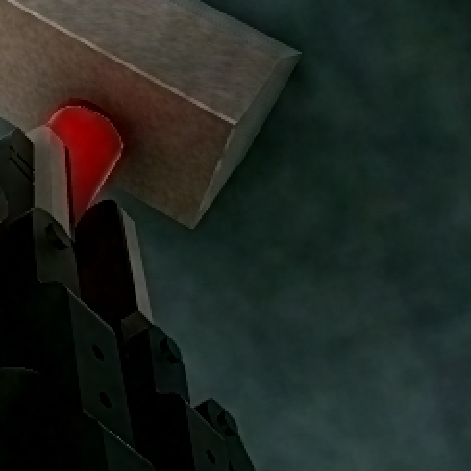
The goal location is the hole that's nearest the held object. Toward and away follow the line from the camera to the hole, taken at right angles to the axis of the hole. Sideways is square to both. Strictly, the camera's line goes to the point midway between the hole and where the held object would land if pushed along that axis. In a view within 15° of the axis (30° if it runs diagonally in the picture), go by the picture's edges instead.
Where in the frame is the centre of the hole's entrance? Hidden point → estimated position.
[89, 129]
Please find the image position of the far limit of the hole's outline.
[74, 147]
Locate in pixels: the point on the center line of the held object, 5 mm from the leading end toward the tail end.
[79, 147]
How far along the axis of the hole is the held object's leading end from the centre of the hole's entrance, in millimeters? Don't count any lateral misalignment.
2 mm
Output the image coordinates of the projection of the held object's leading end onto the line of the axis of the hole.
[85, 135]
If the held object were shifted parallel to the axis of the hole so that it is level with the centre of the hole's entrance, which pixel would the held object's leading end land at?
[93, 127]
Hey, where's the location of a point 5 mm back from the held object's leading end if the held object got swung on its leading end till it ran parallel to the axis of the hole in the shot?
[76, 146]
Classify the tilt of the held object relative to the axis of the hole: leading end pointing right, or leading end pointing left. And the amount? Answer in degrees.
left, 6°
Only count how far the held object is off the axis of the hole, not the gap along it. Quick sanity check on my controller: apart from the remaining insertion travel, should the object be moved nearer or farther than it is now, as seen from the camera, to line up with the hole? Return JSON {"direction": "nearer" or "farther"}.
{"direction": "farther"}
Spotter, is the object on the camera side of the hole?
Yes
